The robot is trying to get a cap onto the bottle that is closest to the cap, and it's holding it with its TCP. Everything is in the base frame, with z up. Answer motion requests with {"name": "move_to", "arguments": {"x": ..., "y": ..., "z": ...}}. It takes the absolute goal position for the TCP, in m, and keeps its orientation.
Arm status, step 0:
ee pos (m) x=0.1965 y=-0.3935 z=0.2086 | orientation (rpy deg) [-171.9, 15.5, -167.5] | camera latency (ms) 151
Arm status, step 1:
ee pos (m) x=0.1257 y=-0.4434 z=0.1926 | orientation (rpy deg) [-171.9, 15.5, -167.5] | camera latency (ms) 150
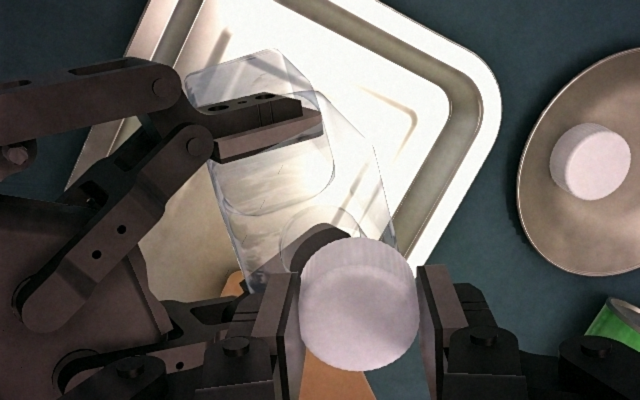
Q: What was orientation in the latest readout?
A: [-171.9, 15.5, -167.5]
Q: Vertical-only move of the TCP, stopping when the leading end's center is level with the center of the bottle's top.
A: {"name": "move_to", "arguments": {"x": 0.1257, "y": -0.4434, "z": 0.1656}}
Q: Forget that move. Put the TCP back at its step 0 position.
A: {"name": "move_to", "arguments": {"x": 0.1965, "y": -0.3935, "z": 0.2086}}
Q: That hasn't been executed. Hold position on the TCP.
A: {"name": "move_to", "arguments": {"x": 0.1257, "y": -0.4434, "z": 0.1926}}
